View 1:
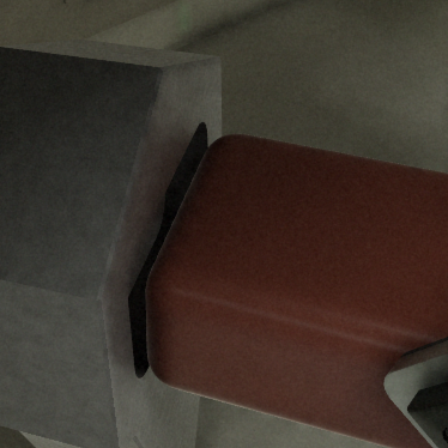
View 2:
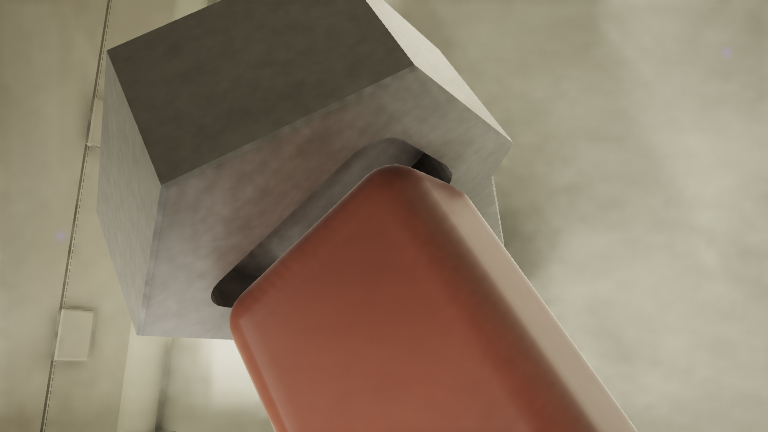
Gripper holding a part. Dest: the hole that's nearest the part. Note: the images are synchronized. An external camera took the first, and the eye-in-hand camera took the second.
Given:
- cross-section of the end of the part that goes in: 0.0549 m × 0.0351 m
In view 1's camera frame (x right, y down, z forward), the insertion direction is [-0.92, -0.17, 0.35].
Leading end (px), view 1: [176, 249]
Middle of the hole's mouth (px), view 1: [173, 246]
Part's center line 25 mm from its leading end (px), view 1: [288, 275]
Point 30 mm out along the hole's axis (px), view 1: [309, 272]
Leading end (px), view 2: [337, 241]
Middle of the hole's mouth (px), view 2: [335, 236]
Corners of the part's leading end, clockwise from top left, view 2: [224, 302], [378, 155], [444, 182], [305, 305]
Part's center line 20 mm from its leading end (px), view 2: [380, 315]
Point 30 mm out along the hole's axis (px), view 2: [398, 351]
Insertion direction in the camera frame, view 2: [-0.46, -0.75, 0.48]
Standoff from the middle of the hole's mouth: 0.001 m
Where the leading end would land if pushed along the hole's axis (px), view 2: [335, 238]
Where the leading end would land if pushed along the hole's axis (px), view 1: [172, 249]
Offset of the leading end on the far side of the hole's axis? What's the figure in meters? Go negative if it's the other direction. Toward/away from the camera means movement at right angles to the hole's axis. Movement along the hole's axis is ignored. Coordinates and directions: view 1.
0.000
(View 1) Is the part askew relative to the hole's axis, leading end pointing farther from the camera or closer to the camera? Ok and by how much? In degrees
2.0° closer
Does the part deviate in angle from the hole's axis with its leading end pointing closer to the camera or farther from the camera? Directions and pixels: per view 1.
Closer
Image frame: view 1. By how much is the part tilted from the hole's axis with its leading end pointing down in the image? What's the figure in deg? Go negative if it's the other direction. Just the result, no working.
-2.1
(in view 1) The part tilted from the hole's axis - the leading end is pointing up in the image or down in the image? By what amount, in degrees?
2.1° up
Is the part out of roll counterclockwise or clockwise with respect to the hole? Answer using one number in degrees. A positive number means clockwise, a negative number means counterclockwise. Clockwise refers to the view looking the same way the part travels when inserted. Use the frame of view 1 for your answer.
-1.2
